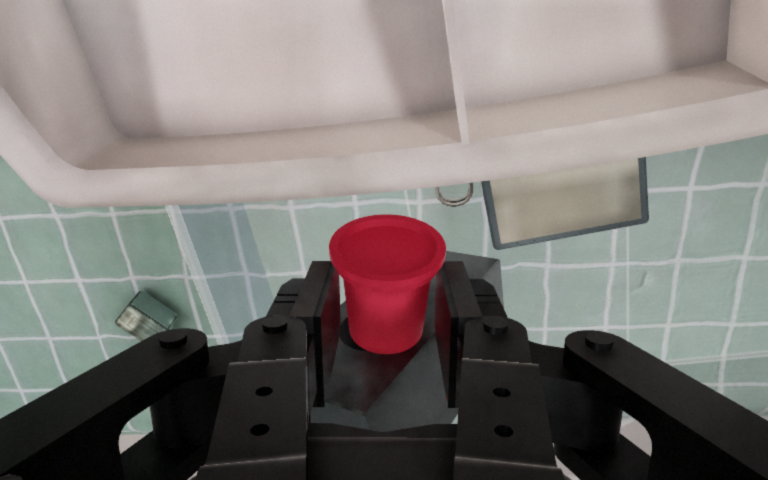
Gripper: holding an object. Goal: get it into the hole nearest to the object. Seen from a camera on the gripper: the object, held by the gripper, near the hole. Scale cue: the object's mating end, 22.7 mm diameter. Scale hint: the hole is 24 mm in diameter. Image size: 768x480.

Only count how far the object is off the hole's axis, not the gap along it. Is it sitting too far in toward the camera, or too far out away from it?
Too far in toward the camera
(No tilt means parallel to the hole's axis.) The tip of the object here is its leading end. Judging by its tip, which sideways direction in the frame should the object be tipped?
Right
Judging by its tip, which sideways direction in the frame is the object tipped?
Left
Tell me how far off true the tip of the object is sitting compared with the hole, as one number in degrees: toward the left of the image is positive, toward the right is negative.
9°
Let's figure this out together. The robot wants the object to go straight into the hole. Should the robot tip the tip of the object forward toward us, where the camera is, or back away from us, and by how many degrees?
Forward toward us, 9 degrees.
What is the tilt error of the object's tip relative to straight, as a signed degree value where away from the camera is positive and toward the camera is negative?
+9°
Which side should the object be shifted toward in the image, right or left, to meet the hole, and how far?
Left, 1.7 mm
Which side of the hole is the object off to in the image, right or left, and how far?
Right, 1.7 mm
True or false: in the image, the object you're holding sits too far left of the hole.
False
